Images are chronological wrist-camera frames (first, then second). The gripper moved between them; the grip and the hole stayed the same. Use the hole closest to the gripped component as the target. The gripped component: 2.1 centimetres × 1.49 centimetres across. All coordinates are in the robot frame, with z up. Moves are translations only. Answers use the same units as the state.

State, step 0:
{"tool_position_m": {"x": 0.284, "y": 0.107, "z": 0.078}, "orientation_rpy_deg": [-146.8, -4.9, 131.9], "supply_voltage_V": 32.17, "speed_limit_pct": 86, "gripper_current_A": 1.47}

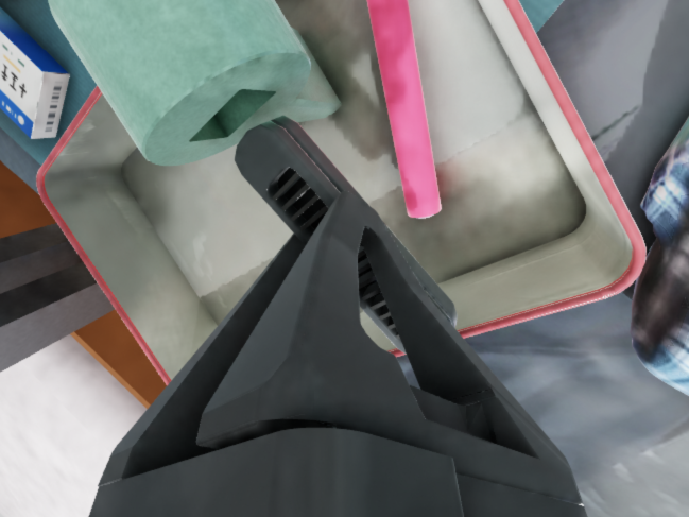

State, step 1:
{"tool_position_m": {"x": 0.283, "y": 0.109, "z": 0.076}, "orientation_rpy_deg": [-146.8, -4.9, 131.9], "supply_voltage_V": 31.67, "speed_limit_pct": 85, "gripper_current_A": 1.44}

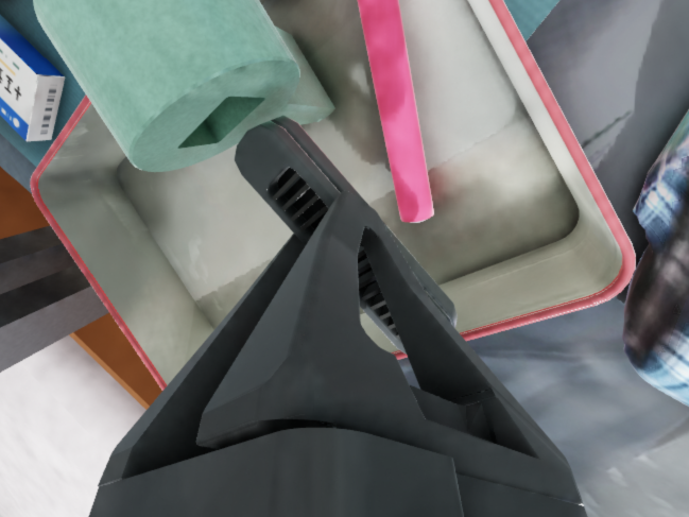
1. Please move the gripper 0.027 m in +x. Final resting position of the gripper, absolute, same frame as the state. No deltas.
{"x": 0.310, "y": 0.109, "z": 0.076}
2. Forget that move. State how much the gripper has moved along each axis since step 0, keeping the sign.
{"x": -0.001, "y": 0.002, "z": -0.002}
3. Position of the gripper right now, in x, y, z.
{"x": 0.283, "y": 0.109, "z": 0.076}
